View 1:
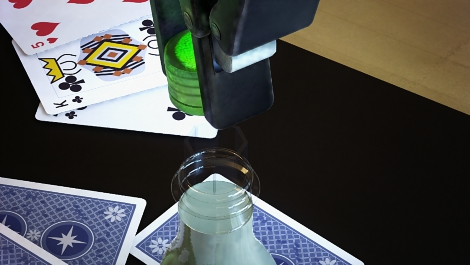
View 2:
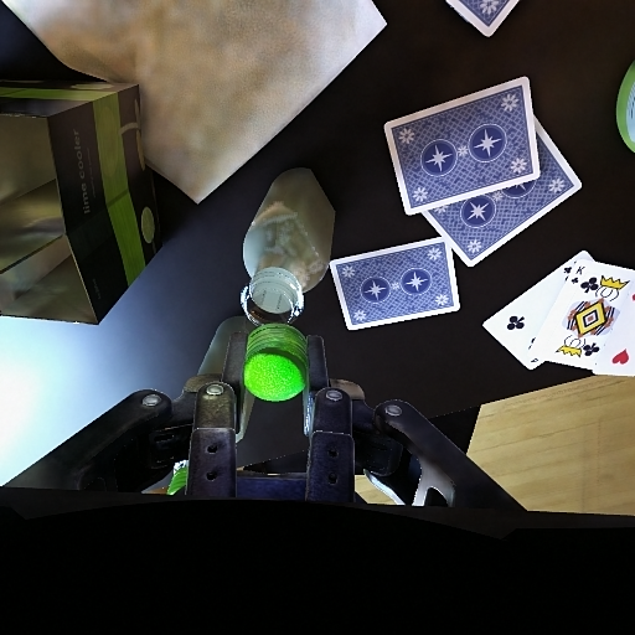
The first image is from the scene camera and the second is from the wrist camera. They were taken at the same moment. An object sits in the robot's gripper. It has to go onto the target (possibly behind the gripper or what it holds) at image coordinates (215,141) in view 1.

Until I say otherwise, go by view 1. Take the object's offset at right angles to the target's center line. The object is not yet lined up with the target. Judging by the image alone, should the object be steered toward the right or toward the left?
Toward the right
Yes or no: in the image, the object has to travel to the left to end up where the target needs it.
No
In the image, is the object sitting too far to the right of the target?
No
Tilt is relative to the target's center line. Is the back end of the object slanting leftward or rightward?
It slants leftward.
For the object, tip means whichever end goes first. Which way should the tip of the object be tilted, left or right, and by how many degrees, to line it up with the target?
Left, 6.1 degrees
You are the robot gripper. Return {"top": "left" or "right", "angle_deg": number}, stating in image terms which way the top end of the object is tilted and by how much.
{"top": "left", "angle_deg": 6.1}
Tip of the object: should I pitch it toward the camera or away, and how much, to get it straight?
Away, 4.6°
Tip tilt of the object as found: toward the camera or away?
As found, the tip is tilted 4.6° toward the camera.
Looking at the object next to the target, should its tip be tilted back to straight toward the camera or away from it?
Its tip should be tilted back away from the camera.
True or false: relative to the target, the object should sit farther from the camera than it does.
False
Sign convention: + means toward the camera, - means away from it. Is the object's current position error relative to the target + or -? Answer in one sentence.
The error is -.
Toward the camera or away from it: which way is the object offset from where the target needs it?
Away
